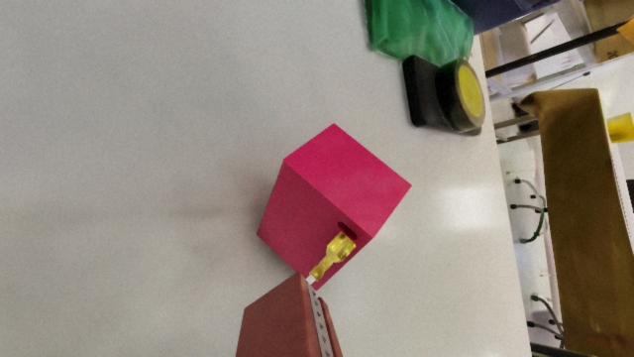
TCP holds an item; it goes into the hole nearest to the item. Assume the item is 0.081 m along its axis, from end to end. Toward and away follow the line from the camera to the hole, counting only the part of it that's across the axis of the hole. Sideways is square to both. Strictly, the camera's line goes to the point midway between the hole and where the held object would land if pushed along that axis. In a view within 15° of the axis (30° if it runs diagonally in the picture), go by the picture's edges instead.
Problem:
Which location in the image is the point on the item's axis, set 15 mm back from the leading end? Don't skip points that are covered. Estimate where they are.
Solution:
[321, 270]
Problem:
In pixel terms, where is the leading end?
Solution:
[349, 237]
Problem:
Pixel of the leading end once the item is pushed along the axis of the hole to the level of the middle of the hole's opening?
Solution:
[351, 234]
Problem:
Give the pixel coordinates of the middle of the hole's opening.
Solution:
[347, 230]
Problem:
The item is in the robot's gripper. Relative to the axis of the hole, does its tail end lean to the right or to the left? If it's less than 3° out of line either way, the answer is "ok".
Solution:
ok
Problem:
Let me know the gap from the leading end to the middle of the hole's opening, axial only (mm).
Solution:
1.7 mm
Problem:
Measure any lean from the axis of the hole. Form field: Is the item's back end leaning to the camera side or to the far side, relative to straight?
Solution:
The back end leans 10.4° to the far side.
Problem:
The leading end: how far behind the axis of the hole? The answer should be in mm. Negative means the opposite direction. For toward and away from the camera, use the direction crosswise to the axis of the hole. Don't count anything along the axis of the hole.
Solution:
0.1
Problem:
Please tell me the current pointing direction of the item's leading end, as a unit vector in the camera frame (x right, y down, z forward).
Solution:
[0.64, -0.60, 0.48]
